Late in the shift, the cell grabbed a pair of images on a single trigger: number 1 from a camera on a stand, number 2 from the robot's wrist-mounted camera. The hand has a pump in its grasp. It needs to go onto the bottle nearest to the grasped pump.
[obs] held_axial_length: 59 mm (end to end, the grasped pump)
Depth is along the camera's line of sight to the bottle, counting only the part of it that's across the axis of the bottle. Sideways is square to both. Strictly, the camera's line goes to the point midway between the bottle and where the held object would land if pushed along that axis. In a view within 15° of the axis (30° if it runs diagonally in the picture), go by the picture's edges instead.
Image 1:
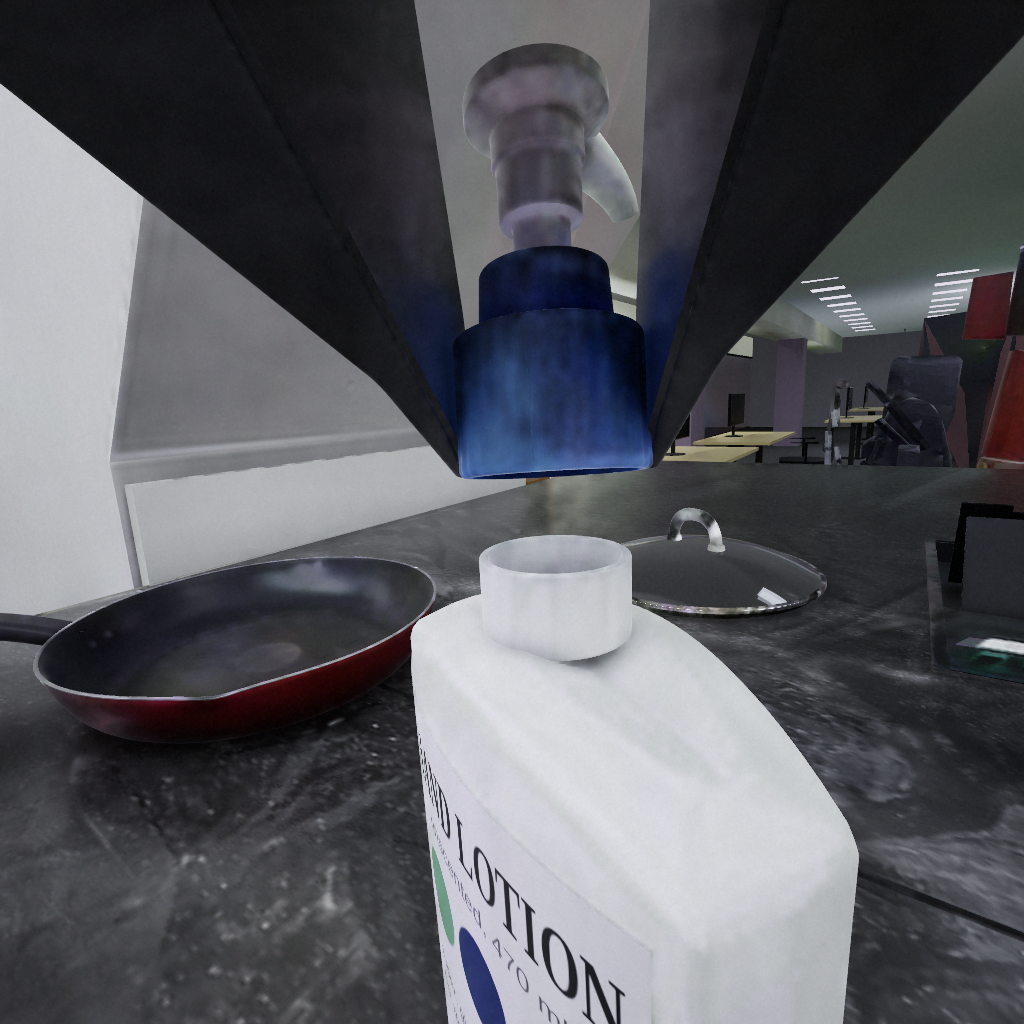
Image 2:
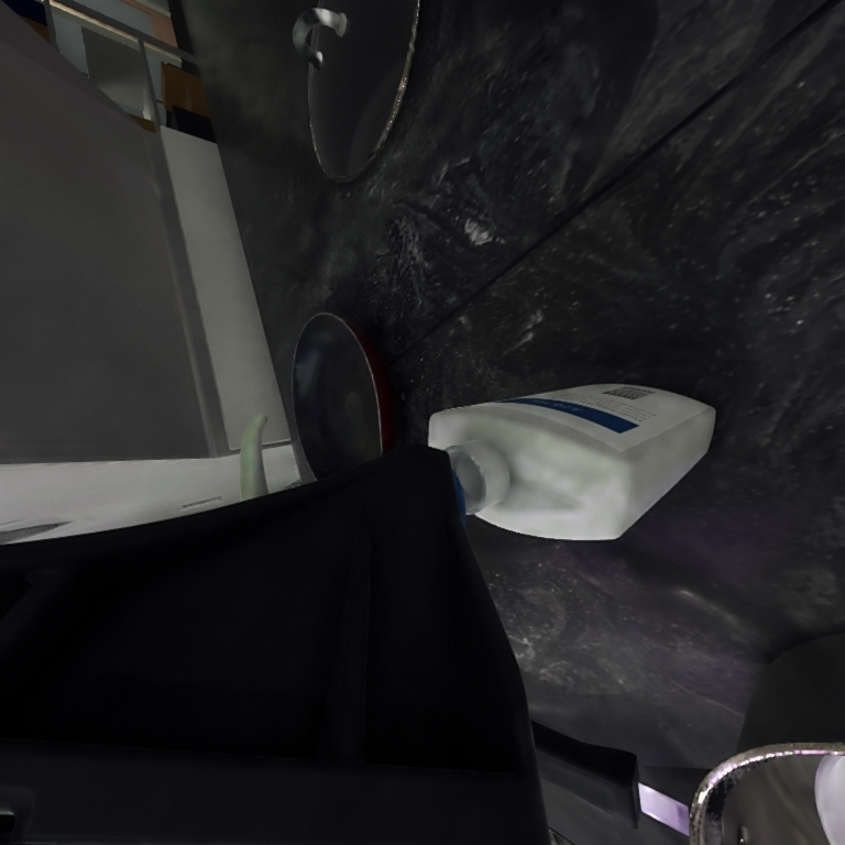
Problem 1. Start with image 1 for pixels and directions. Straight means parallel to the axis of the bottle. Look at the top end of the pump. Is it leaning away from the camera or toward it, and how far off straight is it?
Away from the camera, 10 degrees

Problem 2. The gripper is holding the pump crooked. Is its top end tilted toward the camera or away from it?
away

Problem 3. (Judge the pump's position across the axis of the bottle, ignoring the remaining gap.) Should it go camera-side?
No.
